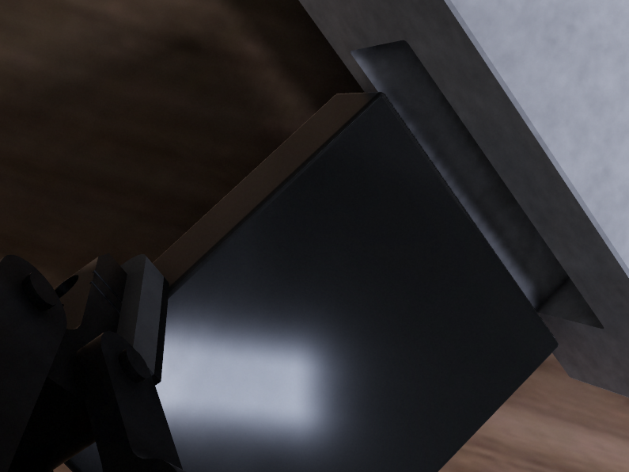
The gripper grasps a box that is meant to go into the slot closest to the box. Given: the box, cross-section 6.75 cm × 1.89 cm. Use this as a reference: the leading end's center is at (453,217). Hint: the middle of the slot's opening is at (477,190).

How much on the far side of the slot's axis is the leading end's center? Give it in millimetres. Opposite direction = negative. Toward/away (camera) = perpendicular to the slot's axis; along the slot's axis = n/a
9.2
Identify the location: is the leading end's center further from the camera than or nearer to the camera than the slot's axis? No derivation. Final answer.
Further
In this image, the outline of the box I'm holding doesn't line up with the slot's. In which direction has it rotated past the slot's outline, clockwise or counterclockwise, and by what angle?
Clockwise, 2°.
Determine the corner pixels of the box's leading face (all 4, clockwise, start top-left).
(340,89), (386,86), (564,342), (508,324)
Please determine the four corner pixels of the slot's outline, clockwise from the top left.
(349,51), (405,39), (605,329), (534,311)
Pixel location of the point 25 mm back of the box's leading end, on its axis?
(368,300)
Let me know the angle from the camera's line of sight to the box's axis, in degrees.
69
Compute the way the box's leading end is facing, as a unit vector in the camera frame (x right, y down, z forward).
[0.72, -0.67, 0.17]
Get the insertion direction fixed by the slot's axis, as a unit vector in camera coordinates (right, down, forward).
[0.72, -0.67, 0.17]
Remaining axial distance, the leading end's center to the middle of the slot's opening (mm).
3.8 mm
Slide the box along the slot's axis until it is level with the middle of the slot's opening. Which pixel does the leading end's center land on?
(466,204)
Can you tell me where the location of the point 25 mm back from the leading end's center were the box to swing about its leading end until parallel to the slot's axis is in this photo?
(368,299)
